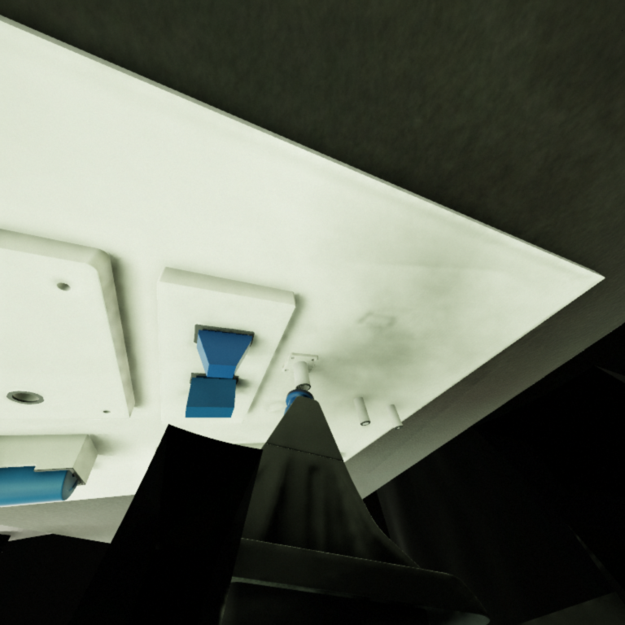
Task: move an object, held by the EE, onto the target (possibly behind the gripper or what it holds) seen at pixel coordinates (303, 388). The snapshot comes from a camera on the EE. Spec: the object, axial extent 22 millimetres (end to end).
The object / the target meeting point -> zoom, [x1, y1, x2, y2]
[250, 330, 350, 430]
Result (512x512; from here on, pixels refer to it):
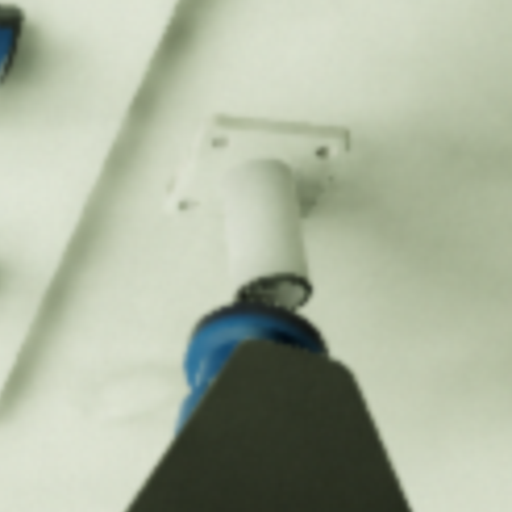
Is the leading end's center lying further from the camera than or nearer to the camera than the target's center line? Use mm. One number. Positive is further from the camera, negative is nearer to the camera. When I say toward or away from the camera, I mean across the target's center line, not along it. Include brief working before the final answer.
Leading end at [258, 350], target at [273, 299]
Gap along the axis ≈ 6.7 mm
Pushed straight on, it lands at [251, 289]
Its miss has a component of 12.8 px nearer to the camera
Scale that way ≈ 4.64 px/mm
Offset = 12.8 / 4.64 = 2.8 mm
Final answer: -2.8
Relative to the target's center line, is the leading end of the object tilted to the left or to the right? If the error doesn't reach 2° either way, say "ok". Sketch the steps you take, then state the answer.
Leading end at [258, 350]
10 mm back along its center line: [245, 433]
If it were straight, that would be at [271, 450]
The difference has a component of 23.1 px to the left
At about 10.66 px/mm, that's 23.1 / 10.66 = 2.2 mm
Its rear end leans asin(2.2 / 10) = 13° that way, so its leading end points to the right
Final answer: right
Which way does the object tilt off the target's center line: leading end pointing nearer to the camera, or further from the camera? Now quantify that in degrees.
19° further
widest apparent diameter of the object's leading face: 143 px
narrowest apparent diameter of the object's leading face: 103 px
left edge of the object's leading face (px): [188, 350]
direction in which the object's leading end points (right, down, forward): [0.08, -0.46, 0.88]
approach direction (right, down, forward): [-0.16, -0.71, 0.69]
